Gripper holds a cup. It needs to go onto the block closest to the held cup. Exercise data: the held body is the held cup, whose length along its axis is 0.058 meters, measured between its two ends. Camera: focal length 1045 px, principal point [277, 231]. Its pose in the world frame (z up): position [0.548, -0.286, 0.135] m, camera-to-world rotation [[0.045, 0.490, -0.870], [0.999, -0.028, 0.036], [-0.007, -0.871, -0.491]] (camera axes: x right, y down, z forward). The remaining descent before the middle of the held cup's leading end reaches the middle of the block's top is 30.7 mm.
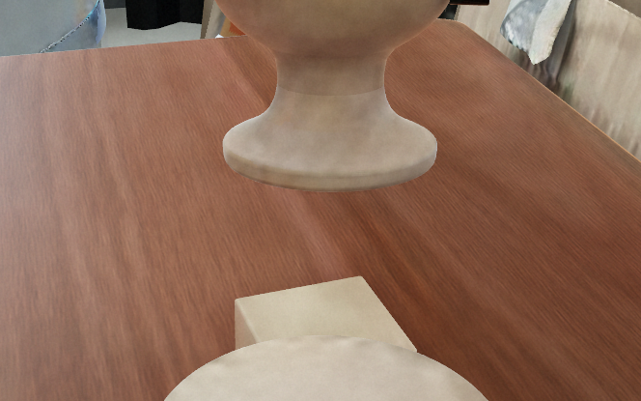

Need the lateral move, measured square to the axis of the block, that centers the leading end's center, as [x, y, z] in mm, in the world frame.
[11.8, -1.8, 0.0]
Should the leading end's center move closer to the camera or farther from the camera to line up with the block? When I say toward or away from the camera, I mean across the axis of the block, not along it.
closer
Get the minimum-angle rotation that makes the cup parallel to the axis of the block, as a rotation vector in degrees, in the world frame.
[0, 7, 0]
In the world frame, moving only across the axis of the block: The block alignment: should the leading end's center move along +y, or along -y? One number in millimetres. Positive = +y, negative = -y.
-1.8
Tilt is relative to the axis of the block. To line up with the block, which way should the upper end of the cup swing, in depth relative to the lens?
Toward the lens
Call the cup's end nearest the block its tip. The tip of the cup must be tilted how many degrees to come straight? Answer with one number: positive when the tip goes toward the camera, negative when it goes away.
-7.3°
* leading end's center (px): [329, 158]
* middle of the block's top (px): [322, 322]
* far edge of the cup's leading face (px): [329, 128]
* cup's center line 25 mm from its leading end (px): [331, 31]
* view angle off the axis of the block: 55.7°
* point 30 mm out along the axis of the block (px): [325, 189]
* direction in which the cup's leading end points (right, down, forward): [0.01, 0.93, 0.38]
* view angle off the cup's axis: 71.9°
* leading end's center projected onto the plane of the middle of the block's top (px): [326, 290]
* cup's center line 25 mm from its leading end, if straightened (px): [331, 35]
